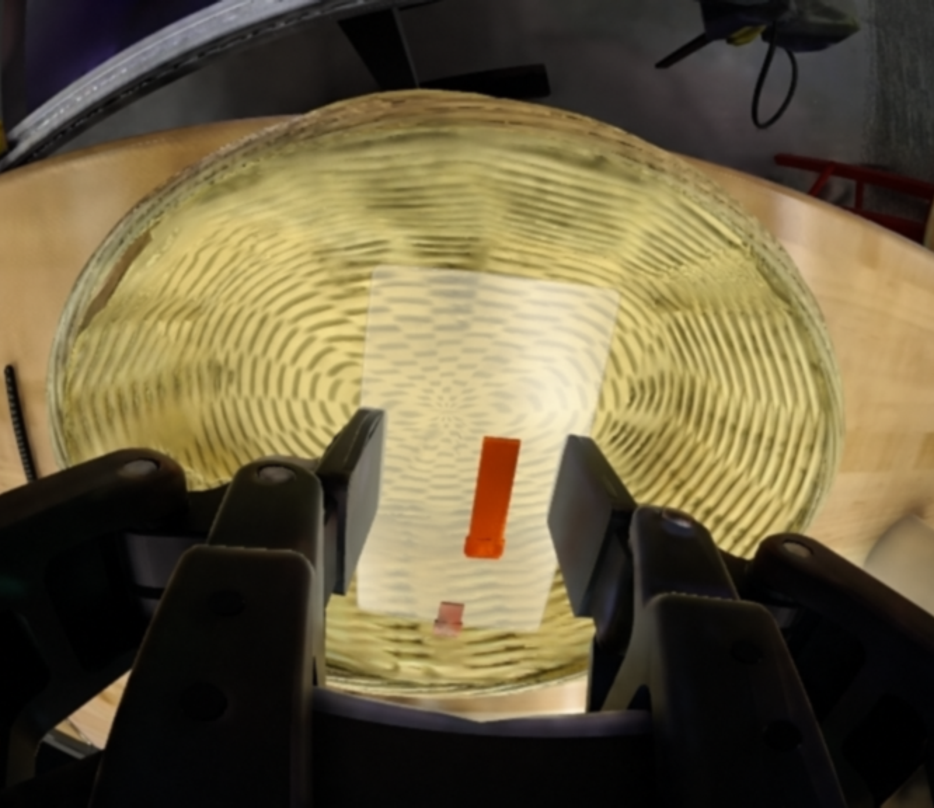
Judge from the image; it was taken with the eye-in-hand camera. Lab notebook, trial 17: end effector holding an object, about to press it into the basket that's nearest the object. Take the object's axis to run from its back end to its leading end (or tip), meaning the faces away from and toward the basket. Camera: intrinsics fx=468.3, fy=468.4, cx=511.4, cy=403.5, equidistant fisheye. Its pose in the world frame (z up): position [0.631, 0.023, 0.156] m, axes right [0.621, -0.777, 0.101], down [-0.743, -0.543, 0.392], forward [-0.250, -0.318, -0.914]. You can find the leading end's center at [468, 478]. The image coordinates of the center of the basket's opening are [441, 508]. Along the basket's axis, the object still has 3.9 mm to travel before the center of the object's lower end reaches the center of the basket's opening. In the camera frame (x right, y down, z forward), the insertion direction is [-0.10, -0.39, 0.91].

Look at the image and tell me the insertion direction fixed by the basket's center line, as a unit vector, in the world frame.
[0.00, 0.00, -1.00]
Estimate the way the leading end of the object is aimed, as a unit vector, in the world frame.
[-0.08, -0.04, -1.00]
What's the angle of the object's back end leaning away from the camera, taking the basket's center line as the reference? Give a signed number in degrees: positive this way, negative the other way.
-5
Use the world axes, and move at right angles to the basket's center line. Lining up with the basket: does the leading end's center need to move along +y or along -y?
-y
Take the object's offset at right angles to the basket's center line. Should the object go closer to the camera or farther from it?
Farther
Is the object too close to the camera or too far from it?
Too close
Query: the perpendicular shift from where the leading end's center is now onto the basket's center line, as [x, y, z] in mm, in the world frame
[-12.5, -1.4, 0.0]
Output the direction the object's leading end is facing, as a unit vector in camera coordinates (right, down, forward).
[-0.11, -0.31, 0.94]
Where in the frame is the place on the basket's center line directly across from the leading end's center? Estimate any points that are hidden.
[441, 518]
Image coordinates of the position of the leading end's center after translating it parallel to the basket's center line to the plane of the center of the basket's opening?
[467, 469]
